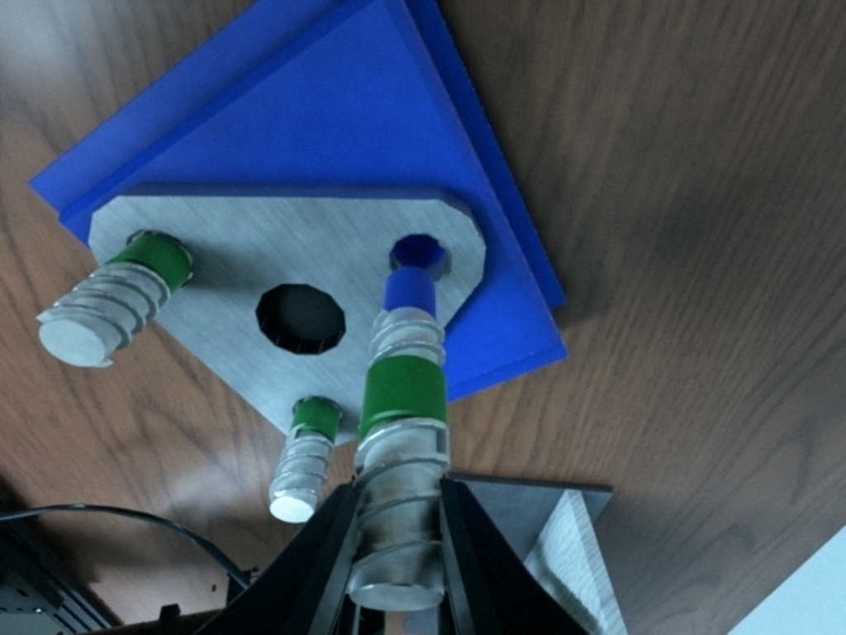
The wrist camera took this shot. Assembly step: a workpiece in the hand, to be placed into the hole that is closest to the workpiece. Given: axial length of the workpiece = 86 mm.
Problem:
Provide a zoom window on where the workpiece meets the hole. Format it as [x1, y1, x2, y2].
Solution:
[250, 190, 510, 450]
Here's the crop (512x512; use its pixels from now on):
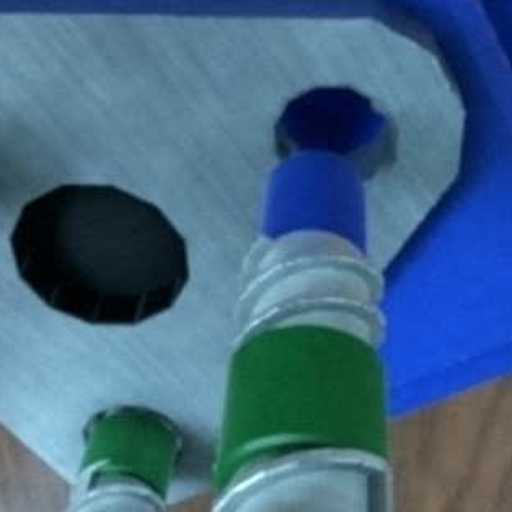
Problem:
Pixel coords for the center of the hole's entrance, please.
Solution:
[332, 143]
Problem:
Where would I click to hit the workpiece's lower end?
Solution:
[315, 181]
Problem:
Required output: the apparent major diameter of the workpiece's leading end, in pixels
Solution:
89 px
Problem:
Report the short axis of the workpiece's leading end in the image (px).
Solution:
70 px
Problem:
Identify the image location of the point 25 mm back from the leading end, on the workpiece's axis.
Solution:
[310, 295]
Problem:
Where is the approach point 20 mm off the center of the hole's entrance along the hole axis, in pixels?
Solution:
[331, 203]
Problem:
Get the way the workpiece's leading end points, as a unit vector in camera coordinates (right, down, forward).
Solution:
[0.01, -0.69, 0.73]
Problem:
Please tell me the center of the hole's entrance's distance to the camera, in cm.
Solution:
15.3 cm
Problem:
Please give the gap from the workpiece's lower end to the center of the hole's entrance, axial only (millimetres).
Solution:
18 mm
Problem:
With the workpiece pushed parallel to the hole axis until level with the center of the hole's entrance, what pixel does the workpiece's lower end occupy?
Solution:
[318, 129]
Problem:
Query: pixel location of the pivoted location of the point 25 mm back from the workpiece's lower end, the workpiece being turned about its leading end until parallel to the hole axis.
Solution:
[311, 276]
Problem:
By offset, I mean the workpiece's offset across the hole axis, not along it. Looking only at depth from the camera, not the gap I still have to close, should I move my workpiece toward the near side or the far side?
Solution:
Toward the far side.
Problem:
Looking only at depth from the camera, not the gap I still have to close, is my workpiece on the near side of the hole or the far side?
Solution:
It's on the near side.
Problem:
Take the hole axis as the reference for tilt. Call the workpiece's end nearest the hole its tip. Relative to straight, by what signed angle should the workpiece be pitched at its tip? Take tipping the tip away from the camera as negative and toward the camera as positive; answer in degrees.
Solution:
-8.0°
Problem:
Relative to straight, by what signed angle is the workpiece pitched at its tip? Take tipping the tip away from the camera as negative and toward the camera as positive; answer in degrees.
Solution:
+8.0°
